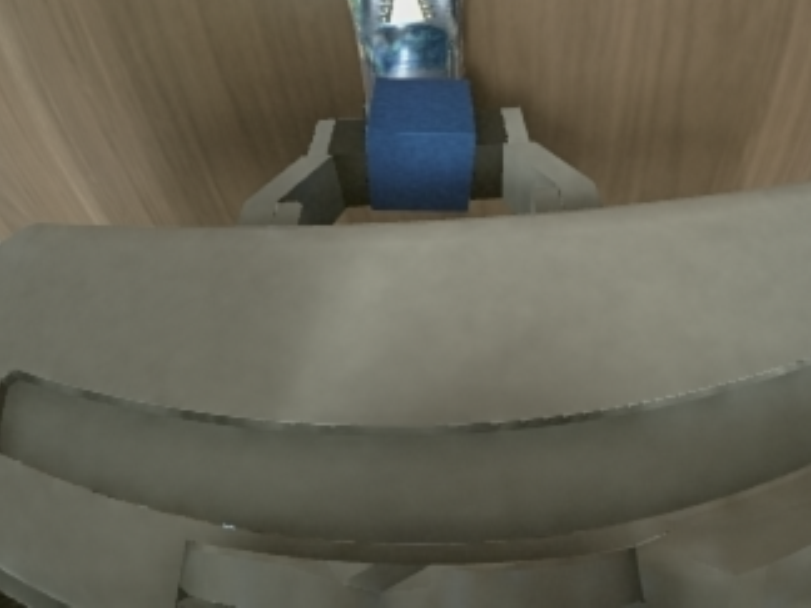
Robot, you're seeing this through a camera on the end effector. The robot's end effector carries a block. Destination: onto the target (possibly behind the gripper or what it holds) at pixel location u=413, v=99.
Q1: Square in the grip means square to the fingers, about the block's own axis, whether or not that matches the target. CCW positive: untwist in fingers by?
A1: +6°
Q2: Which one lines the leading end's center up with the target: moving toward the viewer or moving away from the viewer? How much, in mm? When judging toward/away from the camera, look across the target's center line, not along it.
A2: Toward, 4 mm
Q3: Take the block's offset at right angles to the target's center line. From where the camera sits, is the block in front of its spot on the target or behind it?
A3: behind
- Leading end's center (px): (421, 116)
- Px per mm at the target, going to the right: 3.6
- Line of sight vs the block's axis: 35°
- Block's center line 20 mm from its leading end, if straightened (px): (421, 162)
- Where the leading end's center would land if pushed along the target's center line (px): (421, 112)
